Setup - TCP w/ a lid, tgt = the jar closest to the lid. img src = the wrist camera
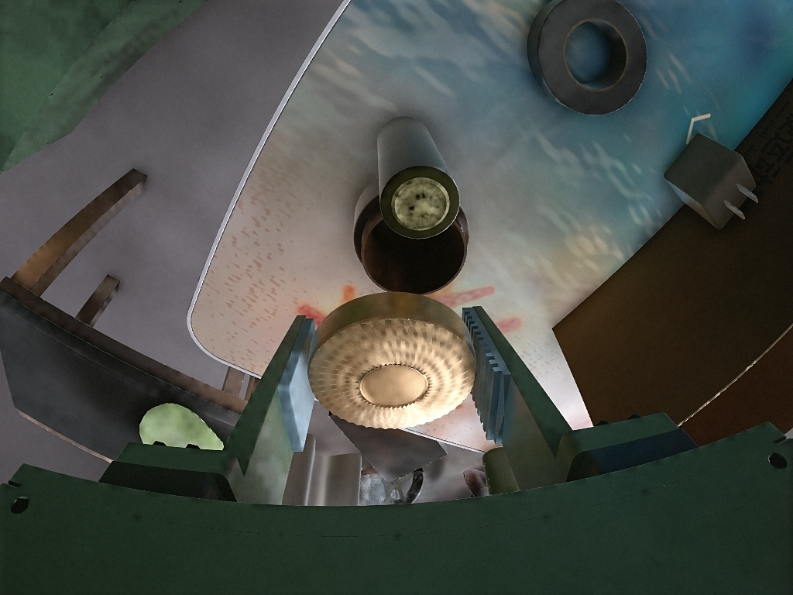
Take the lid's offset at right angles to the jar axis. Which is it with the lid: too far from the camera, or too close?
Too far from the camera, 5.5 mm.

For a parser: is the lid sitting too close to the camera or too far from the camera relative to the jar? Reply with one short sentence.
It is too far from the camera.

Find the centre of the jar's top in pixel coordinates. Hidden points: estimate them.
[414, 254]

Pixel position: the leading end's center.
[391, 355]

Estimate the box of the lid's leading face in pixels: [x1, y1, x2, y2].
[310, 291, 471, 403]

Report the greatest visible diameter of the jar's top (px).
106 px

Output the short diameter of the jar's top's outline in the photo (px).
89 px

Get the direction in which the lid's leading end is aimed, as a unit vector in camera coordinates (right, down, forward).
[-0.05, -0.61, 0.79]

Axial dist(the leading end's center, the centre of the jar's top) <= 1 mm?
no

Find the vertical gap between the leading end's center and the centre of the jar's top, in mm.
53.2 mm

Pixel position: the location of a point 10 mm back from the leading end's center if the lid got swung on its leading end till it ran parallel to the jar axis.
[392, 378]

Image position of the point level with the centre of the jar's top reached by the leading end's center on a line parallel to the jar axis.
[386, 268]
